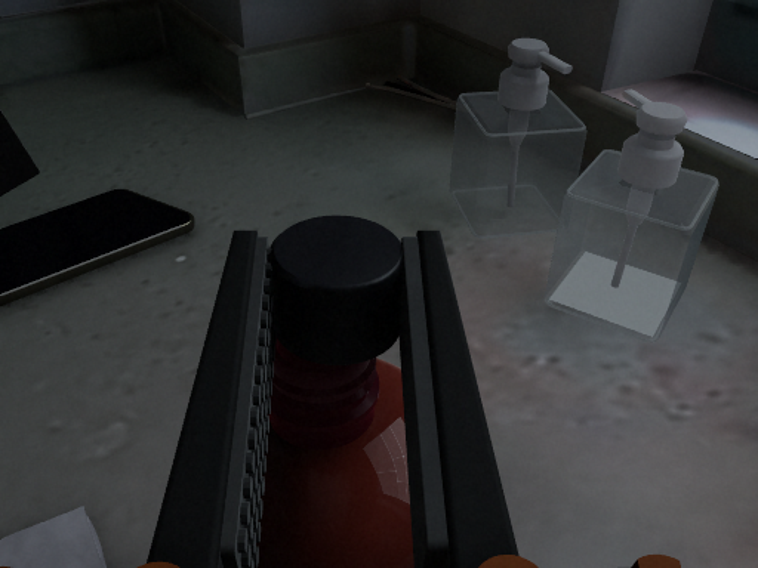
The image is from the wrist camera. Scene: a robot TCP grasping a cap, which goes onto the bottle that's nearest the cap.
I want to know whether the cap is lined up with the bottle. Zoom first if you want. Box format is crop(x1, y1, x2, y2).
crop(240, 160, 510, 430)
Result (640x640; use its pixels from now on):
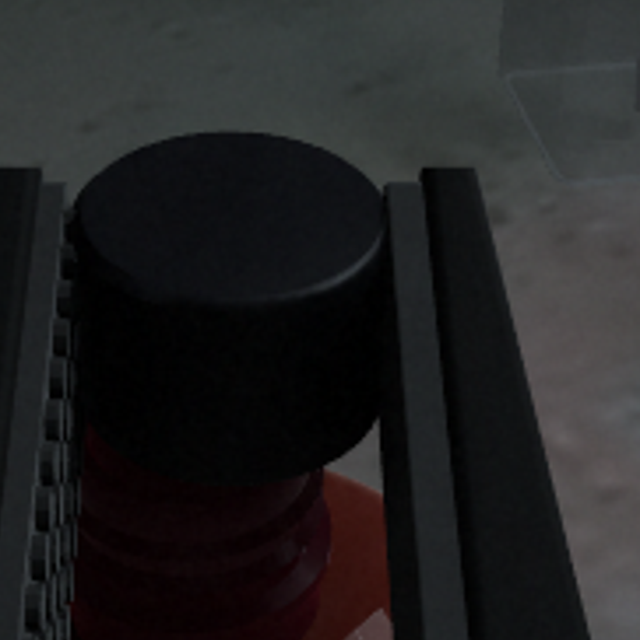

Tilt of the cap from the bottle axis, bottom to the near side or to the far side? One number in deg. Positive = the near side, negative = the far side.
0

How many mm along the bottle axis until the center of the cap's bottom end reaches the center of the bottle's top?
5.7 mm

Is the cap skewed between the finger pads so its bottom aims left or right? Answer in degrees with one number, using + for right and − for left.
0

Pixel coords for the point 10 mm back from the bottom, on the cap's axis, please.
(233, 294)

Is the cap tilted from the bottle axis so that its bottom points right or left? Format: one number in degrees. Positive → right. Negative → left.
-1

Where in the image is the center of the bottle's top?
(188, 424)

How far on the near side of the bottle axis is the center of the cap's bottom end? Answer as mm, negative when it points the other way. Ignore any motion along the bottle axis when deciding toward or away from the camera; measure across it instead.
2.0

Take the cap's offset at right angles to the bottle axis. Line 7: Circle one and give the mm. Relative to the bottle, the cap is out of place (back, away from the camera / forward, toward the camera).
Forward, toward the camera, 2.0 mm

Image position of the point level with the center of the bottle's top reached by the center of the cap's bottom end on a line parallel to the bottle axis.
(234, 437)

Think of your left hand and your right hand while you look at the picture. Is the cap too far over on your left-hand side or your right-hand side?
It's too far over on the right-hand side.

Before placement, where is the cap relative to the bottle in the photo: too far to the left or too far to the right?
It's too far to the right.

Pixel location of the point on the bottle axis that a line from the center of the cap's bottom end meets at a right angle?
(186, 374)

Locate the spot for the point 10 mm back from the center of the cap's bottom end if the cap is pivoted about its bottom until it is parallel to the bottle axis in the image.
(231, 295)

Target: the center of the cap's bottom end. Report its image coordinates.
(233, 387)
